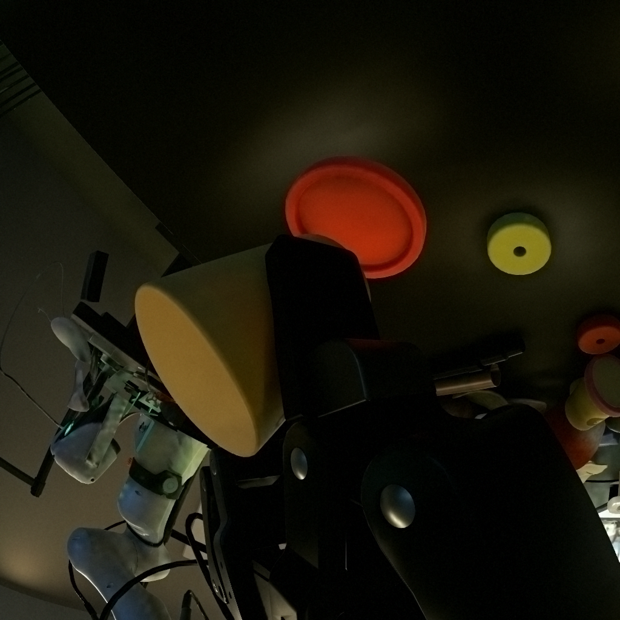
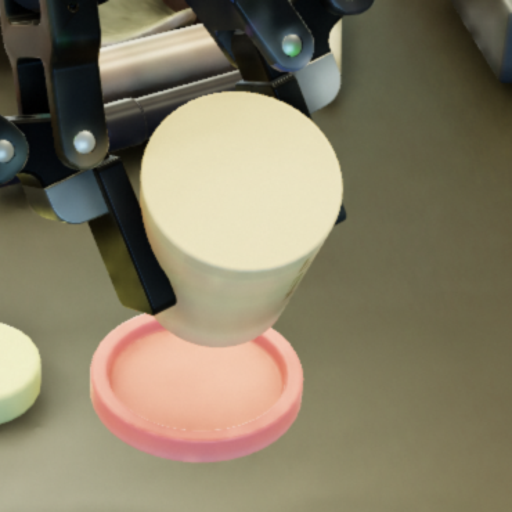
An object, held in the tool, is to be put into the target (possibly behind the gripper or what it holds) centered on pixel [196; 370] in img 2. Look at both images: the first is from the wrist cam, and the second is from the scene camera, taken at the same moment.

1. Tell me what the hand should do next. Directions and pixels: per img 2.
Tilt the object's rear end 6° left and 27° to the far side, pivoting on its leading end. Move the object 3 mm left. Then push it straight in.
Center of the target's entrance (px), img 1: (351, 229)
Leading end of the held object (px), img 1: (320, 289)
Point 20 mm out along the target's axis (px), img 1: (334, 267)
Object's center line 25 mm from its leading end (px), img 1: (266, 324)
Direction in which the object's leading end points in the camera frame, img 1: [0.60, -0.42, 0.68]
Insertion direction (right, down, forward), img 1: [0.36, -0.79, 0.50]
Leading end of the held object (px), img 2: (213, 279)
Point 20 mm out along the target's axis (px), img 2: (199, 308)
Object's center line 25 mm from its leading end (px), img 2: (226, 233)
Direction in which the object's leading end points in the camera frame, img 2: [-0.11, 0.38, 0.92]
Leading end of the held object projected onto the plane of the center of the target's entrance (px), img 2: (209, 366)
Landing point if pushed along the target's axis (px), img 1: (345, 233)

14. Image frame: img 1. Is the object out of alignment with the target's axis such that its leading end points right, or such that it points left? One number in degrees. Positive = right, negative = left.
22

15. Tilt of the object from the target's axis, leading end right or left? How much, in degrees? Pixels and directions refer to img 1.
Right, 22°
